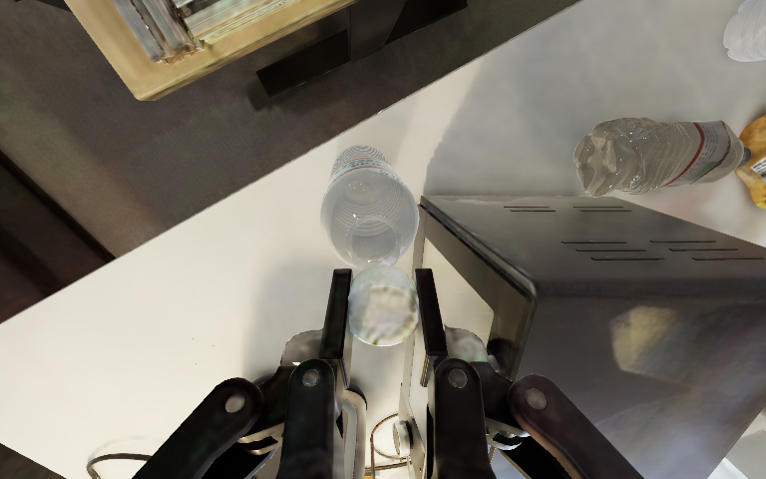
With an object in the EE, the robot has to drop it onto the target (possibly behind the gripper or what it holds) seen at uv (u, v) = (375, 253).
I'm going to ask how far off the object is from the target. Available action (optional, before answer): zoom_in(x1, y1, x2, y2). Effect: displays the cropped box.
zoom_in(290, 190, 450, 350)
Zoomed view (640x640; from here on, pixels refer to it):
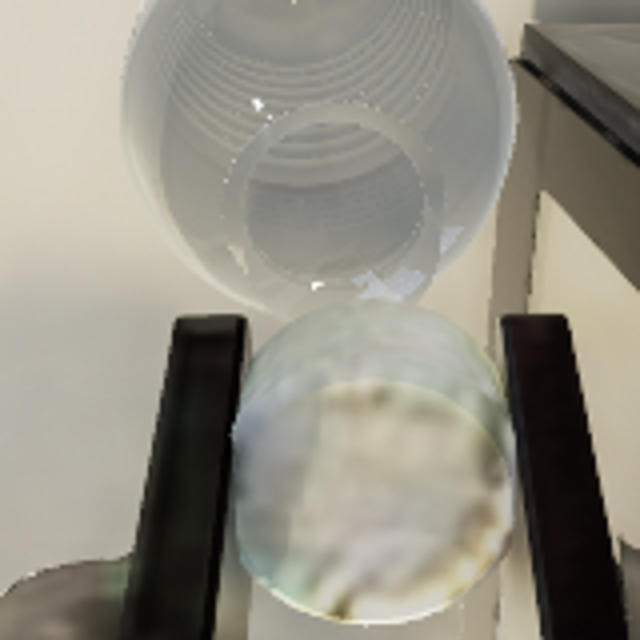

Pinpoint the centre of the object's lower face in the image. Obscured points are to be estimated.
(370, 425)

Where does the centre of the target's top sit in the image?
(343, 253)

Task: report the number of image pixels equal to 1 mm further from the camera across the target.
7.2

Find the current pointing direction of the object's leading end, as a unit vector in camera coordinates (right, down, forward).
[-0.01, -0.30, 0.95]

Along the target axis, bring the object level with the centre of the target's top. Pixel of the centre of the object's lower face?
(342, 268)

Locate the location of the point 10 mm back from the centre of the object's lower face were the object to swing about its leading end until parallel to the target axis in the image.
(382, 489)

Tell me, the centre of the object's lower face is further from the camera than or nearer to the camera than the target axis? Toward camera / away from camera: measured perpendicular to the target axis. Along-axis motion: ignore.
Further

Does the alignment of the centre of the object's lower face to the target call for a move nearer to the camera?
Yes

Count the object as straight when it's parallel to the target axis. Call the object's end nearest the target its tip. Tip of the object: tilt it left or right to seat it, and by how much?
Left by 4°

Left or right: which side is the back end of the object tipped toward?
Left

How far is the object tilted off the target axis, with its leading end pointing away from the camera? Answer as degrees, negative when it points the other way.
+7

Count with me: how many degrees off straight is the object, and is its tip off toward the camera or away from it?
7 degrees, away from the camera.
